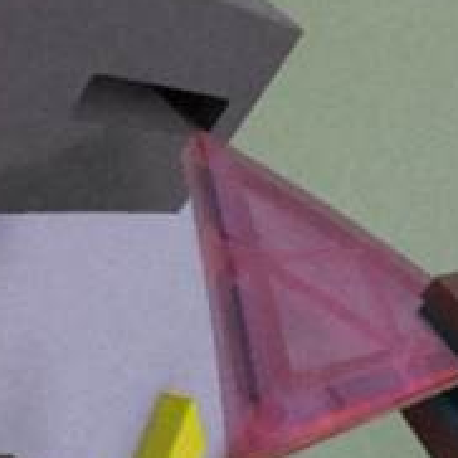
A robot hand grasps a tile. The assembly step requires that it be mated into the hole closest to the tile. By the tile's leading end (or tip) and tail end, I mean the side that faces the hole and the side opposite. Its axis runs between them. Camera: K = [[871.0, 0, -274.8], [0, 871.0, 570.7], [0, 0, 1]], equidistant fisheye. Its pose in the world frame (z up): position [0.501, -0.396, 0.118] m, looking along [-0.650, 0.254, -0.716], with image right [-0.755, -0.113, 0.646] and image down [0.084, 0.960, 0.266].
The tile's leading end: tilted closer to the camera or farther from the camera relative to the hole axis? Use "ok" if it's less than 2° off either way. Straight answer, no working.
ok
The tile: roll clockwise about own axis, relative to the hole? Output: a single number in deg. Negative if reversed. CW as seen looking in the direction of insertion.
-1.2
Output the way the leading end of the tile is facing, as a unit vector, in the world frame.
[-0.02, -0.62, -0.78]
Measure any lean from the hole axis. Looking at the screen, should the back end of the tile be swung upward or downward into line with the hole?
downward
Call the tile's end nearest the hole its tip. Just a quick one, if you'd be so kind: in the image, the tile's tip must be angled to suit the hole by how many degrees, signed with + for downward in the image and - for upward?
-3.3°
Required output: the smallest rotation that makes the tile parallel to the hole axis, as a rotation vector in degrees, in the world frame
[-3, -1, 1]
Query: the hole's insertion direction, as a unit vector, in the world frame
[0.00, -0.67, -0.75]
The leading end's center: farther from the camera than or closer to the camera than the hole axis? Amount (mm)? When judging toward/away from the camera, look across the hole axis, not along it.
2.2 mm closer
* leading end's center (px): (190, 142)
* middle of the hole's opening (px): (156, 108)
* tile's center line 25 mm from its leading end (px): (300, 248)
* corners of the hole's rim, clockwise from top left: (93, 72), (231, 100), (206, 138), (65, 120)
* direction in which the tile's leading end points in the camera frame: [-0.42, -0.81, 0.42]
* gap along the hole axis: 9.9 mm
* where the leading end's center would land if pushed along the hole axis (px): (150, 104)
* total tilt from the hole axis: 3.6°
